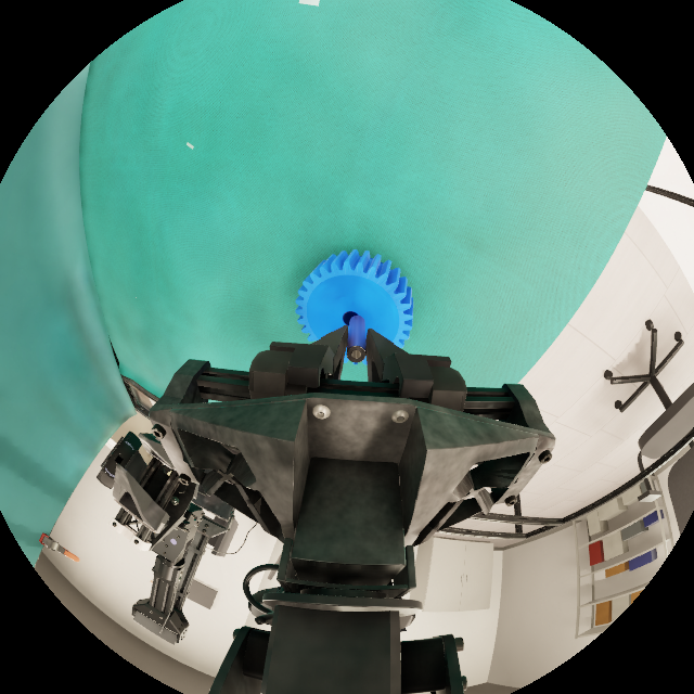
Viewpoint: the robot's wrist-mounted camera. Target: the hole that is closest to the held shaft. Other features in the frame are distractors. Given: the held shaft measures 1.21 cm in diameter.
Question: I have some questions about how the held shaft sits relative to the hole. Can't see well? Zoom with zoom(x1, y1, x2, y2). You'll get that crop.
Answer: zoom(300, 280, 410, 390)
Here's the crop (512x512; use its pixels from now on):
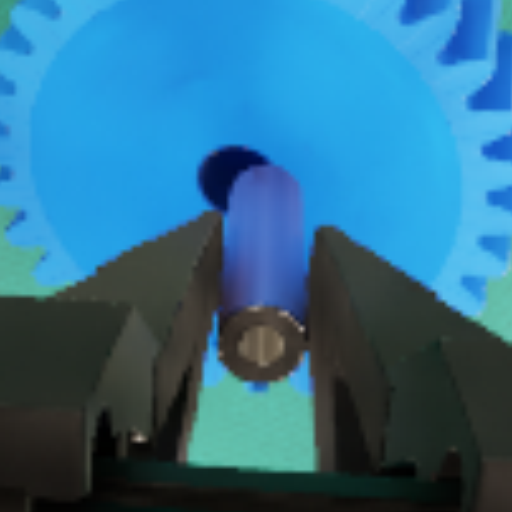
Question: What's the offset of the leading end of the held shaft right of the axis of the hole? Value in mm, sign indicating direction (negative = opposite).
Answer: 5.2
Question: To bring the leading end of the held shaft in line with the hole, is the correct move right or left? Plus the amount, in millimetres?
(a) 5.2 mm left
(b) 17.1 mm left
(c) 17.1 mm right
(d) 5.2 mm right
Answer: a
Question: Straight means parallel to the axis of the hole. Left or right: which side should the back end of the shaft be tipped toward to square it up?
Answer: Left
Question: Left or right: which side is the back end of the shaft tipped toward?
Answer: Right
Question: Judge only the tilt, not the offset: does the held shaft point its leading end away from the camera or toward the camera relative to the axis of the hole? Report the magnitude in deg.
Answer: away, 14°
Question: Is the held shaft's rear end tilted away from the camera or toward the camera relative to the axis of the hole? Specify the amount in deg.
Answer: toward, 14°
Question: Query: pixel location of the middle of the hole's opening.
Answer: (238, 183)
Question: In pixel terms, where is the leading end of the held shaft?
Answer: (266, 197)
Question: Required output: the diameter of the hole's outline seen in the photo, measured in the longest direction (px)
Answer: 81 px
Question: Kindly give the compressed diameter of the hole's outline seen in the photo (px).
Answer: 66 px
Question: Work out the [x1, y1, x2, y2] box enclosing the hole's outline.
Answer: [199, 148, 278, 216]
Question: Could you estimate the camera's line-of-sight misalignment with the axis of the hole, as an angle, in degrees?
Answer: 34°
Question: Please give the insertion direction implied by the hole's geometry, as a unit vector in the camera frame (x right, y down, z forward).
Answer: [0.23, -0.60, 0.77]
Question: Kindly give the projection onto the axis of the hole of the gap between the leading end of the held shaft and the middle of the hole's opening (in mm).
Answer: 3.0 mm
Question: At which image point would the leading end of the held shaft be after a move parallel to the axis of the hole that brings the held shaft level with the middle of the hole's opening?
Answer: (269, 187)
